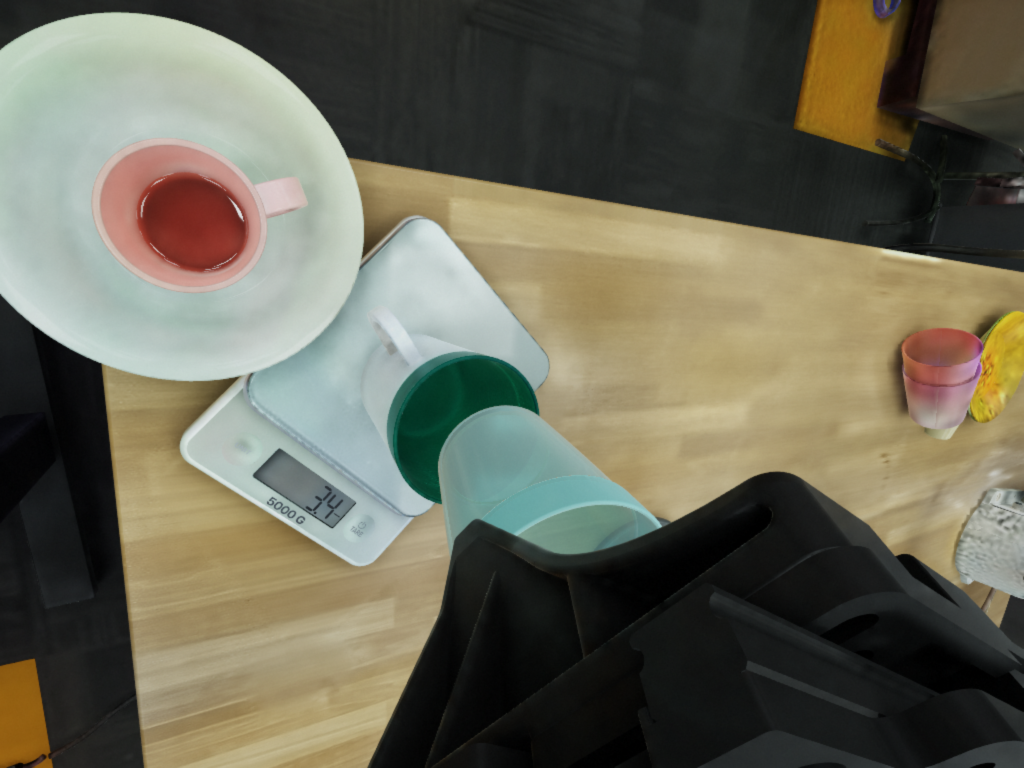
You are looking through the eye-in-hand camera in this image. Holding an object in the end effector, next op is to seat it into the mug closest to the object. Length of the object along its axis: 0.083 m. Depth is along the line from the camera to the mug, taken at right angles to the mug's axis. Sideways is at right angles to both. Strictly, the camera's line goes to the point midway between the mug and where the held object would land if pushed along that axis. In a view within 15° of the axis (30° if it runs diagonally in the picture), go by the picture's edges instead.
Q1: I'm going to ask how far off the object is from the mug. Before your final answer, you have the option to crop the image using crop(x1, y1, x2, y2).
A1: crop(290, 300, 590, 600)
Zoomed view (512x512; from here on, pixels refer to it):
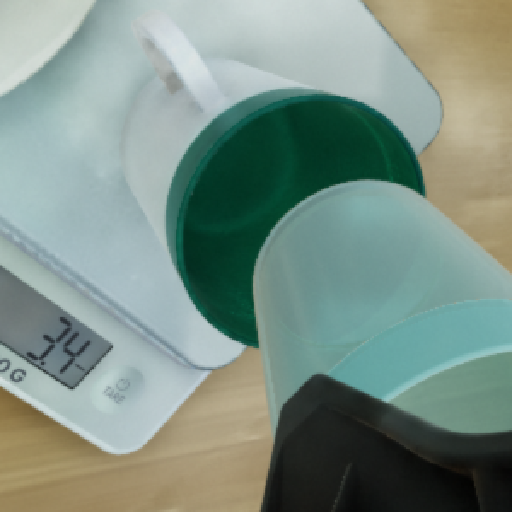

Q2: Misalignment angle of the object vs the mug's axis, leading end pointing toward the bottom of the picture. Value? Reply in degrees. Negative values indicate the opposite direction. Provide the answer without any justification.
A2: -13

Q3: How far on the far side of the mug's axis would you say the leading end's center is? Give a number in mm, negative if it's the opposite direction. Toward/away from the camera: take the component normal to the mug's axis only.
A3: 11.9

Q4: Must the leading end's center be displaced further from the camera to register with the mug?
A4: No
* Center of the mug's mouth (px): [310, 227]
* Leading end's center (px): [351, 266]
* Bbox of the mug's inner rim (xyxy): [183, 100, 421, 346]
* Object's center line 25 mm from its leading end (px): [381, 321]
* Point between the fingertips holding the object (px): [316, 395]
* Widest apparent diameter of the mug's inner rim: 259 px
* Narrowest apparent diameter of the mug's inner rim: 221 px
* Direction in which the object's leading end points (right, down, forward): [-0.32, -0.43, 0.85]
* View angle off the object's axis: 38°
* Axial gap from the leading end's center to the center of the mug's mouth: 10.5 mm
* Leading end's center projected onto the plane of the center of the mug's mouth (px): [335, 253]
